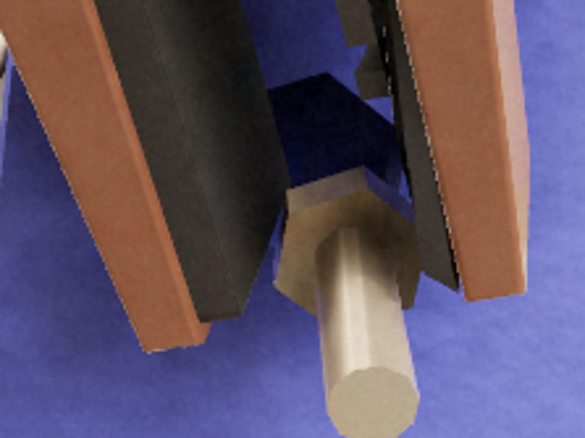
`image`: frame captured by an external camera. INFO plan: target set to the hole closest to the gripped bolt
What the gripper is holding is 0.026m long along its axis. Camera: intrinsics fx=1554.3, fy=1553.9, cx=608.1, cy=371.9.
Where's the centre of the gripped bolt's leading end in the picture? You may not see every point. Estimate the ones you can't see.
[348, 237]
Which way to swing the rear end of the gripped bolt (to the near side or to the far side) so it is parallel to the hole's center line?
near side
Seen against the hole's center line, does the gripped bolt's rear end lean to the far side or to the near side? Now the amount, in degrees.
far side, 4°
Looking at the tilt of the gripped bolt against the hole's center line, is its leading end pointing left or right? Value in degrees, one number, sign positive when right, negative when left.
-1
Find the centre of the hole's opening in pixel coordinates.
[309, 168]
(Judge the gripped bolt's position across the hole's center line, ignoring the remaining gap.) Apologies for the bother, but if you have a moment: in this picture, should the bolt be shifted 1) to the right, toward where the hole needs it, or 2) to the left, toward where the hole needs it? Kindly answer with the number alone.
2
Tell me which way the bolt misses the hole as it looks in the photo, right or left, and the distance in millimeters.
Right, 2.7 millimeters
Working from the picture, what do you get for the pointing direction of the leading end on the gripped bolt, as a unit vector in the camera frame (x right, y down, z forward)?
[-0.20, -0.49, 0.85]
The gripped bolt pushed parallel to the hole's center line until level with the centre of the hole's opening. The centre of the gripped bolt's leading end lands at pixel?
[339, 160]
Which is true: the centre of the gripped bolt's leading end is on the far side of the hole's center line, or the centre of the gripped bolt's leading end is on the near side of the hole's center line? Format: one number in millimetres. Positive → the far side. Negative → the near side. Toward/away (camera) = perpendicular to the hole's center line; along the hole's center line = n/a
-0.6
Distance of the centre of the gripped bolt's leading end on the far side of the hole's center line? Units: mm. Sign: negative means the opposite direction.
-0.6
